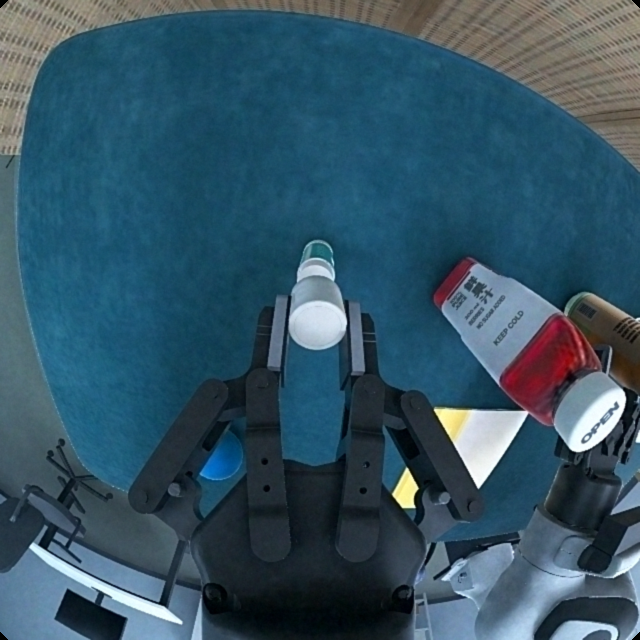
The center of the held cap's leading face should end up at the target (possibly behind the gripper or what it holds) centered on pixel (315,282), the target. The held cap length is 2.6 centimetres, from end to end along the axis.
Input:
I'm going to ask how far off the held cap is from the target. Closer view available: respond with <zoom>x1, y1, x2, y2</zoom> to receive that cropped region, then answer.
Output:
<zoom>260, 230, 370, 340</zoom>
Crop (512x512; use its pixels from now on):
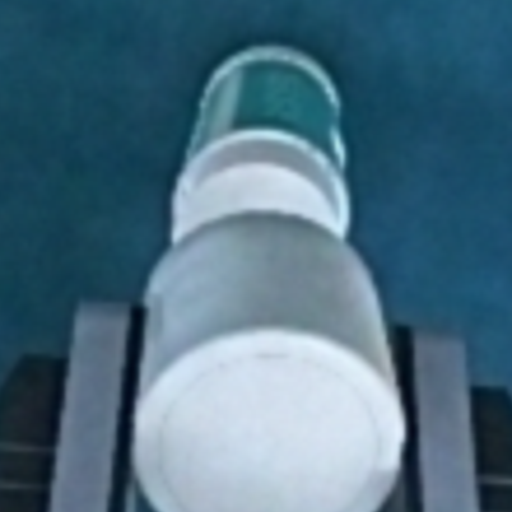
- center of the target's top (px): (257, 245)
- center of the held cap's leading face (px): (260, 317)
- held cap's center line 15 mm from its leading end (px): (264, 390)
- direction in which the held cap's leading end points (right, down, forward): [-0.04, -0.53, 0.84]
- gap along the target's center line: 34.4 mm
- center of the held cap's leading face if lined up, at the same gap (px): (246, 341)

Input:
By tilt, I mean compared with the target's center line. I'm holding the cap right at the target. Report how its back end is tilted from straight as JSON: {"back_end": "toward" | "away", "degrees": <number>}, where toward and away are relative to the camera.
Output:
{"back_end": "away", "degrees": 8}

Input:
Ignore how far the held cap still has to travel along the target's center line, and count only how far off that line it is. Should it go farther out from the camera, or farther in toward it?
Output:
Farther out from the camera, 2.9 mm.

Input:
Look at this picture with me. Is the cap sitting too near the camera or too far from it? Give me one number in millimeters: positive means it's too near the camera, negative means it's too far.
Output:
+2.9 mm

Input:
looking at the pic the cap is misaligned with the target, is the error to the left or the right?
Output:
to the right

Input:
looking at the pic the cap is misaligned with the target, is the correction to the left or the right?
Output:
to the left
